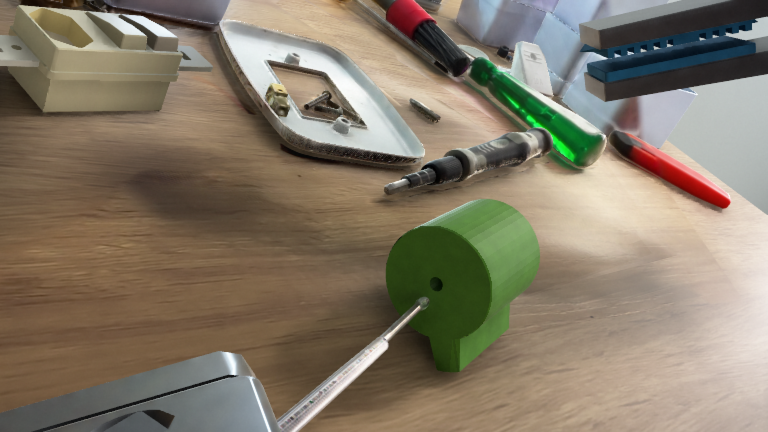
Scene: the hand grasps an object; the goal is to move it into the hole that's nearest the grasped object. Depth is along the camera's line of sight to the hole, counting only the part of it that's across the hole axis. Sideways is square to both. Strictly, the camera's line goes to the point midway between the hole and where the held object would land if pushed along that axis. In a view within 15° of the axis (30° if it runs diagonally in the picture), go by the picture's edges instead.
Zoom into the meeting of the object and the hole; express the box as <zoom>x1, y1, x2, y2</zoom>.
<zoom>360, 250, 460, 350</zoom>
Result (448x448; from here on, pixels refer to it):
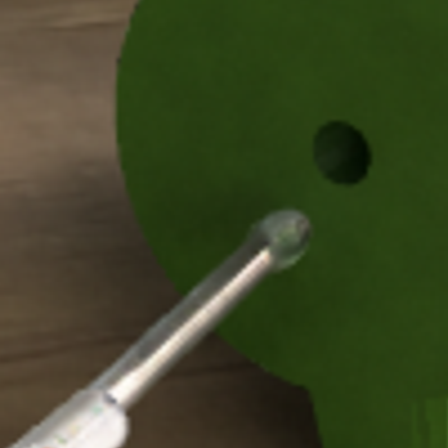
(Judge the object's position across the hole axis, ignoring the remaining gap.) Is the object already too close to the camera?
No
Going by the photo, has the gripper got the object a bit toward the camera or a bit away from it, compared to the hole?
A bit away from the camera, 7 mm.
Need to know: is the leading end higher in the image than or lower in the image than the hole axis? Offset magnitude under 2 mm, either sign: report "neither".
lower
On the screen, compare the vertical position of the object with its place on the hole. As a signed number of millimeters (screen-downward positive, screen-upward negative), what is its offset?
+3 mm
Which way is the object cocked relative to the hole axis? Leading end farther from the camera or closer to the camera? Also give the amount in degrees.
0 deg
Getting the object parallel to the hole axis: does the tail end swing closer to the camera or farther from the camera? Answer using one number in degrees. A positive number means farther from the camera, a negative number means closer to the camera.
0
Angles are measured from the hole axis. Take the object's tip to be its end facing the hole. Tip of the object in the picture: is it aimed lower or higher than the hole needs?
higher
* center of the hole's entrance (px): (341, 153)
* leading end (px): (293, 227)
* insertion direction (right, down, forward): [0.51, -0.22, 0.83]
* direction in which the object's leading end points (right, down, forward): [0.46, -0.28, 0.84]
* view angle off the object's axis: 34 deg
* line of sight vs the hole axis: 33 deg
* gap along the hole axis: 0 mm
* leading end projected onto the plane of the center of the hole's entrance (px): (294, 226)
